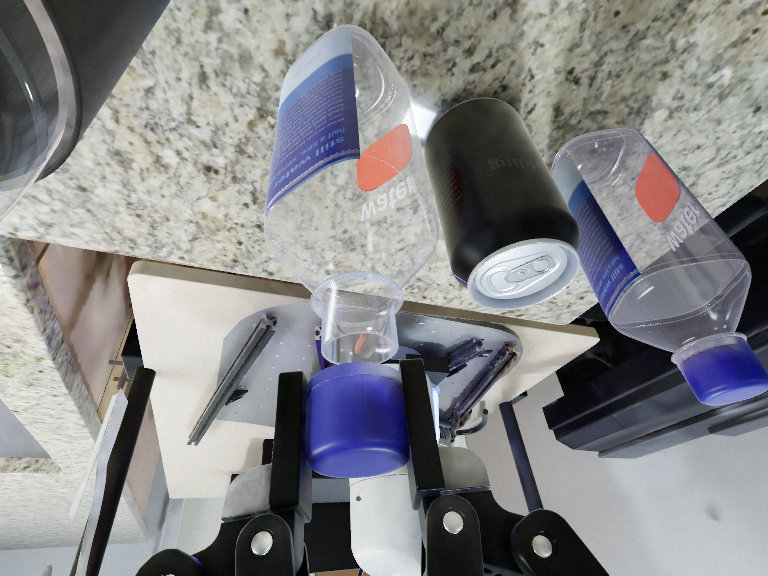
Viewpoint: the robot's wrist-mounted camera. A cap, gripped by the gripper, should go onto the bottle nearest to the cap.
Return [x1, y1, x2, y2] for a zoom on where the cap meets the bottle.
[240, 250, 470, 480]
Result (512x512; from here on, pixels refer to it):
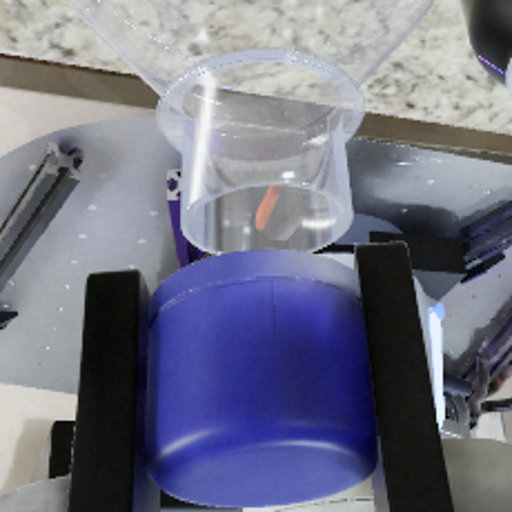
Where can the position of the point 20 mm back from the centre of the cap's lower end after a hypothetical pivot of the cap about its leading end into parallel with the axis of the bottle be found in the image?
x=267, y=453
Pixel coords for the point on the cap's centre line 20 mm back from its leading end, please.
x=265, y=450
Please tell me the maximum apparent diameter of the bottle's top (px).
172 px
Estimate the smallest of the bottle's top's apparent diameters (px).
81 px
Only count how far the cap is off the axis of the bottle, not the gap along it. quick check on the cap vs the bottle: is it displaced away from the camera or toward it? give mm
away from the camera, 1 mm
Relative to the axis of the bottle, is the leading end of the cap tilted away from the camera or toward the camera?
away
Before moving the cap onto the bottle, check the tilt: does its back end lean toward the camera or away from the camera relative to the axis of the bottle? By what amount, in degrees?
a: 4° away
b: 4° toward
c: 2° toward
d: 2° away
b
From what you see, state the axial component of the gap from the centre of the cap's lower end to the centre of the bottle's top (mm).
12 mm
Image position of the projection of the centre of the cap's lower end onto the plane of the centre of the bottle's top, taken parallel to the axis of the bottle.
x=257, y=227
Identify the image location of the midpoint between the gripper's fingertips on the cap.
x=260, y=290
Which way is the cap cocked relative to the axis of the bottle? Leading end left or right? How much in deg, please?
right, 1°
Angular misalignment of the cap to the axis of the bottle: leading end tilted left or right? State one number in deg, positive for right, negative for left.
+1
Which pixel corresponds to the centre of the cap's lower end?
x=261, y=303
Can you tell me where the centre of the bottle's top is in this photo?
x=267, y=222
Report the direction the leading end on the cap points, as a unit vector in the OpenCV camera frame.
[-0.07, -0.76, 0.65]
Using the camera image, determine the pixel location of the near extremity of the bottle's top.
x=266, y=178
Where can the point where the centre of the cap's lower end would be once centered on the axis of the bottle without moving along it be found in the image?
x=271, y=298
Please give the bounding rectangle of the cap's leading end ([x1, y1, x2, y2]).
[150, 247, 369, 350]
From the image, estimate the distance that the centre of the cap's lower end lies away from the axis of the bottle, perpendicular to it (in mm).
2 mm
